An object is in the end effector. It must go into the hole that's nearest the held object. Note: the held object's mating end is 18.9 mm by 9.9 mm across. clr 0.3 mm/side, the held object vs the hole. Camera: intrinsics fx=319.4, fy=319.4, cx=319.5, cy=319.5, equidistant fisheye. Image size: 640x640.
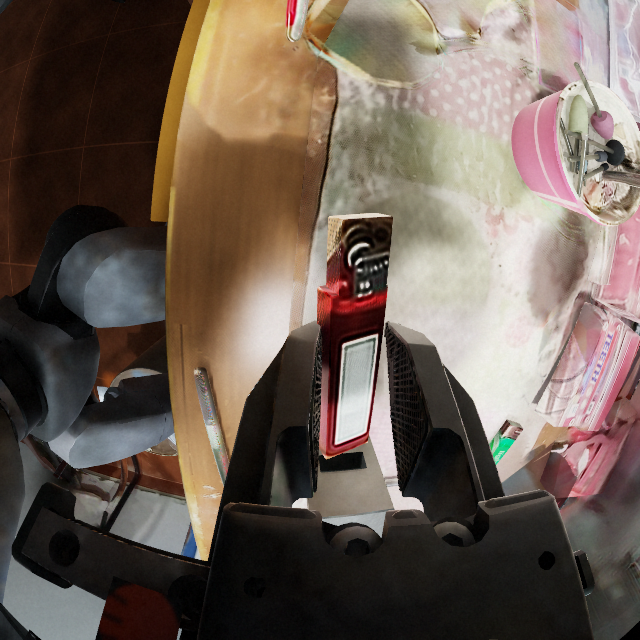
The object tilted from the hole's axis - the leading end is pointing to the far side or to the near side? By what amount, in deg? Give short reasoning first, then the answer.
If it were straight, the object would be seen about 47° from end-on
It's seen about 41° from end-on
Its tail end leans 47 - 41 = 6° to the near side, so its leading end points to the far side
So: Far side, 6°

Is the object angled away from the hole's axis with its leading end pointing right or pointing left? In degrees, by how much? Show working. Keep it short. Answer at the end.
Leading end at (341, 444)
50 mm back along its center line: (348, 336)
If it were straight, that would be at (346, 329)
The difference has a component of 2.2 px right
At about 3.14 px/mm, that's 2.2 / 3.14 = 0.7 mm
Its tail end leans asin(0.7 / 50) = 1° that way, so its leading end points left
So: Left, 1°

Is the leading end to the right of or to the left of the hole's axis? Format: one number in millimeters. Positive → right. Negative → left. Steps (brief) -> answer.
Leading end at (341, 444), hole at (342, 461)
Gap along the axis ≈ 10.8 mm
Pushed straight in, it lands at (341, 462)
Its miss has a component of 1.2 px left
Scale that way ≈ 2.38 px/mm
Offset = 1.2 / 2.38 = 0.5 mm
So: -0.5

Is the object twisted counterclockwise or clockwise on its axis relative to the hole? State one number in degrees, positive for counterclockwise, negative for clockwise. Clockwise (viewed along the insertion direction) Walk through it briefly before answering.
Across its leading end, its midline runs from (320, 452) to (362, 436)
Matched to the hole, that would run from (318, 446) to (364, 442)
So it's rolled about 19° counterclockwise
So: 19

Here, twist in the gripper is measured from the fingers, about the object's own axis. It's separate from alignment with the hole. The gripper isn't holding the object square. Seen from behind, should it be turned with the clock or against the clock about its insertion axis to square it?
It should be turned with the clock.

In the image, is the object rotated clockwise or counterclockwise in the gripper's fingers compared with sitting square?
counterclockwise

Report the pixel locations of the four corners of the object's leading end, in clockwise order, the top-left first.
(315, 443), (356, 429), (368, 444), (326, 460)

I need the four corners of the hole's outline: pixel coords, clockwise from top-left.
(318, 455), (362, 451), (367, 468), (320, 472)

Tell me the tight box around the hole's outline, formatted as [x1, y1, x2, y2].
[318, 451, 367, 472]

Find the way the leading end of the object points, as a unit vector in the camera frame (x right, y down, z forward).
[0.00, 0.90, 0.44]

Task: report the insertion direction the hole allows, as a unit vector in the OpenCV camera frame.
[0.01, 0.94, 0.35]

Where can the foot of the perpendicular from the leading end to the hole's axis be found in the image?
(343, 443)

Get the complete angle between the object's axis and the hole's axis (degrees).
6°
